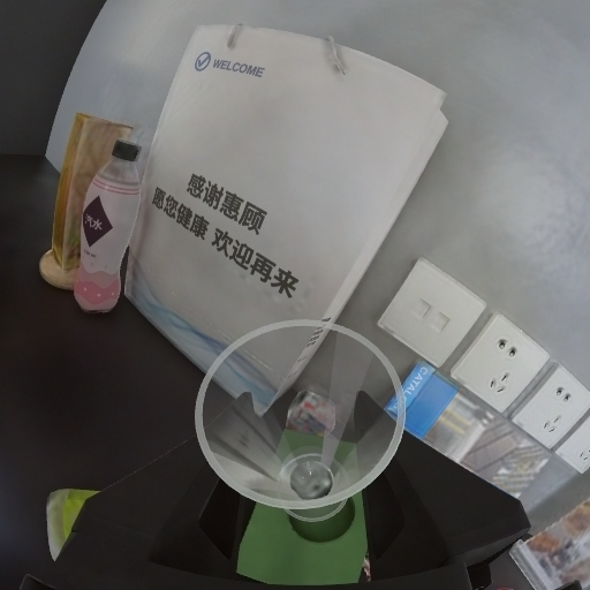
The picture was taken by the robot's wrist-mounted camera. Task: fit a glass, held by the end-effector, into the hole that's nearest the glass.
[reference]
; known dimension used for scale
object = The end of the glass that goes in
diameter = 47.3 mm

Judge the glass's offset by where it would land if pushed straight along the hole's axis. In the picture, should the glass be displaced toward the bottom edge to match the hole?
Yes
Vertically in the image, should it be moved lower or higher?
Lower
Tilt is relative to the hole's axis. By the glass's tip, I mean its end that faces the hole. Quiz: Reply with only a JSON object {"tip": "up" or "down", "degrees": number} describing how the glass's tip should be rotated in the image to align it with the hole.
{"tip": "down", "degrees": 4.2}
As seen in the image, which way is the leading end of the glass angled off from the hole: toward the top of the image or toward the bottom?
top
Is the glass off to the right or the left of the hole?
It's off to the left.
